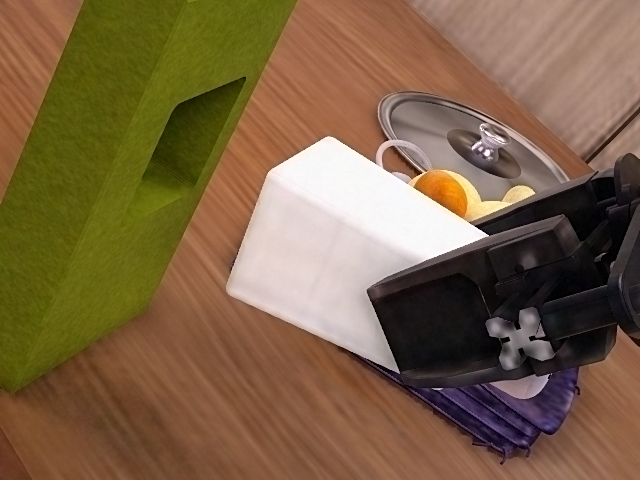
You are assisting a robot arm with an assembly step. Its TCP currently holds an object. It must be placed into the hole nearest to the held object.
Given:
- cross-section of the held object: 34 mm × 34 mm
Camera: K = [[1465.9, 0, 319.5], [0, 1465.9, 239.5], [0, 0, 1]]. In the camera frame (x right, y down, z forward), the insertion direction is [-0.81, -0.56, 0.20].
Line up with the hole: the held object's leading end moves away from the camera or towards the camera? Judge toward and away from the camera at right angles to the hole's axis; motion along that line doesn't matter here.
towards
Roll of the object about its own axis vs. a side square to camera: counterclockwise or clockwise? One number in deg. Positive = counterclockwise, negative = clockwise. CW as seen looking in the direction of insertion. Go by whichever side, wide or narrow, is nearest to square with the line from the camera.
26.9
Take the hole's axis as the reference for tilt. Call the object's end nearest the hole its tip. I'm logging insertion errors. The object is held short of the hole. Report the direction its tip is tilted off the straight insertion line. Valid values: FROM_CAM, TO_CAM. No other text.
FROM_CAM
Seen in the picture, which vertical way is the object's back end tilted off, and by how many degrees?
Up, 5.9°
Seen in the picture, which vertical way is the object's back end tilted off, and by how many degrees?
Up, 5.9°
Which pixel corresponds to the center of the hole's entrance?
(184, 151)
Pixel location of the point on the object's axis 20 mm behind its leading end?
(348, 251)
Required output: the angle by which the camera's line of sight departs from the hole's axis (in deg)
72.0
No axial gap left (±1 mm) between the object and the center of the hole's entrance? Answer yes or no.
no
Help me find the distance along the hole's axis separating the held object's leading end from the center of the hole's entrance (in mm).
24.7
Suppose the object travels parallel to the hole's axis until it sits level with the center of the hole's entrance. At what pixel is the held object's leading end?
(192, 153)
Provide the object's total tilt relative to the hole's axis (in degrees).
6.3
